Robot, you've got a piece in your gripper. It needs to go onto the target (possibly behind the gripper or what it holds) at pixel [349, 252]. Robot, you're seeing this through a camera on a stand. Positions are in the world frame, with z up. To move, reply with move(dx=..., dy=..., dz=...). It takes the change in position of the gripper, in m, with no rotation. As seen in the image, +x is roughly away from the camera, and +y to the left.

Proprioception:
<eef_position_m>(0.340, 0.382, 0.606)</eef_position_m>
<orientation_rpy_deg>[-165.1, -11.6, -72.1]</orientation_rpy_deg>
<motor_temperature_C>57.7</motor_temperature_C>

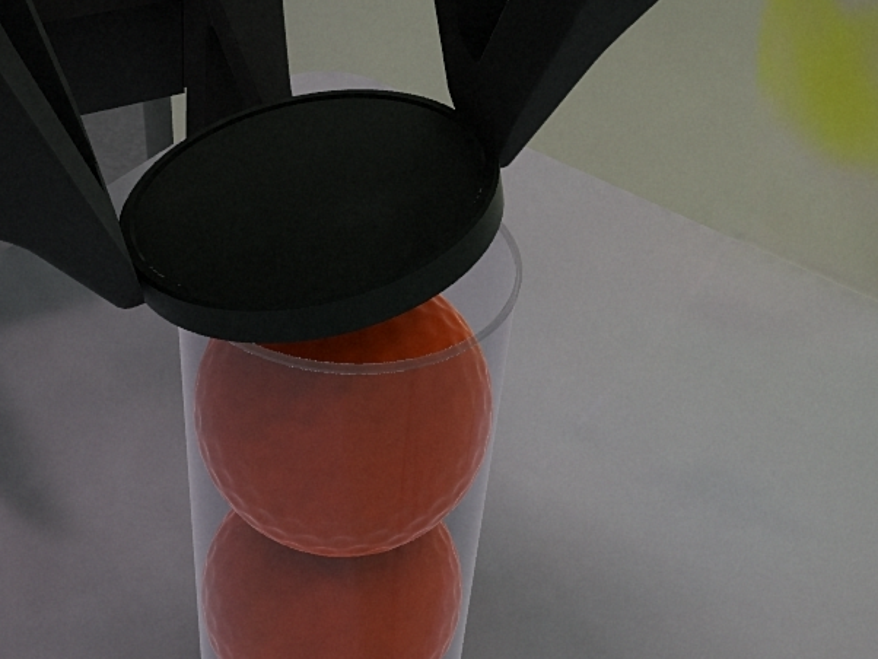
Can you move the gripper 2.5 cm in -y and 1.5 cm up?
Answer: move(dx=0.000, dy=-0.025, dz=0.015)
